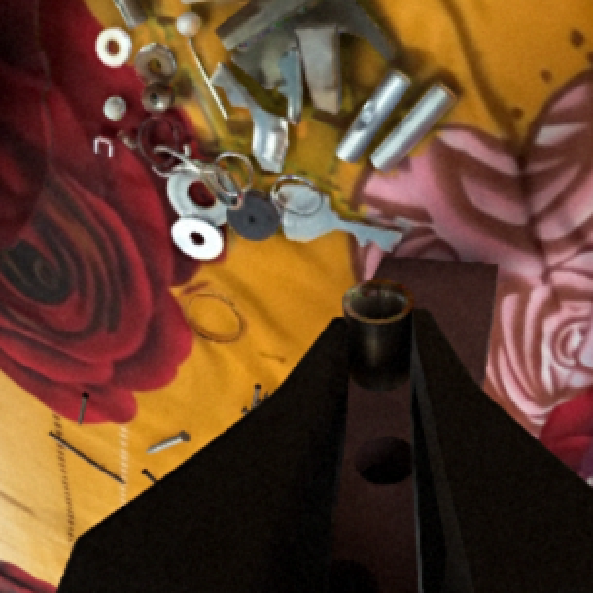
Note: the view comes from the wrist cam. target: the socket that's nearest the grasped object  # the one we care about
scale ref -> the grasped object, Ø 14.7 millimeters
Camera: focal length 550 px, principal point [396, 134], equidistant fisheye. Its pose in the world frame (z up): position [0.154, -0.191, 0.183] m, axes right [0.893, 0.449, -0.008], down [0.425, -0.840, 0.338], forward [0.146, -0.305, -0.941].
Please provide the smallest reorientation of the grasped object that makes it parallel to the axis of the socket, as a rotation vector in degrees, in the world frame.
[-2, -1, 1]
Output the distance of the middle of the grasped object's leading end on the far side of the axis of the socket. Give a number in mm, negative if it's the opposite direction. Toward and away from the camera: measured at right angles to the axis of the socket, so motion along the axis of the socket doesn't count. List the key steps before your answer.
Leading end at [380, 367], socket at [385, 459]
Gap along the axis ≈ 29.0 mm
Pushed straight in, it lands at [385, 445]
Its miss has a component of 14.4 px away from the camera
Scale that way ≈ 2.98 px/mm
Offset = 14.4 / 2.98 = 4.8 mm
Answer: +4.8
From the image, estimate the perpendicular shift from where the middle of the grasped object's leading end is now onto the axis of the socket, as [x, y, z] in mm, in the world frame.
[0.1, 0.1, 4.8]
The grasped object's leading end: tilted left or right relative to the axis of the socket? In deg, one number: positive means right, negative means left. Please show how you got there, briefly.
Leading end at [380, 367]
10 mm back along its center line: [379, 336]
If it were straight, that would be at [378, 335]
The difference has a component of 0.9 px right
At about 4.69 px/mm, that's 0.9 / 4.69 = 0.2 mm
Its tail end leans asin(0.2 / 10) = 1° that way, so its leading end points left
Answer: -1
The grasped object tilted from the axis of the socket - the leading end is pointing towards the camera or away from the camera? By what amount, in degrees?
away, 2°
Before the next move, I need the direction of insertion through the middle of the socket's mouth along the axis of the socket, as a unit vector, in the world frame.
[0.47, -0.88, 0.00]
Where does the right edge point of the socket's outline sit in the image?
[417, 457]
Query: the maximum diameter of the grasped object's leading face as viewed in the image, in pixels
66 px
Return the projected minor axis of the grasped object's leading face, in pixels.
46 px
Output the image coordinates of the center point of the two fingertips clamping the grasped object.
[380, 334]
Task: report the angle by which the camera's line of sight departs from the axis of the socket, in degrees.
36°
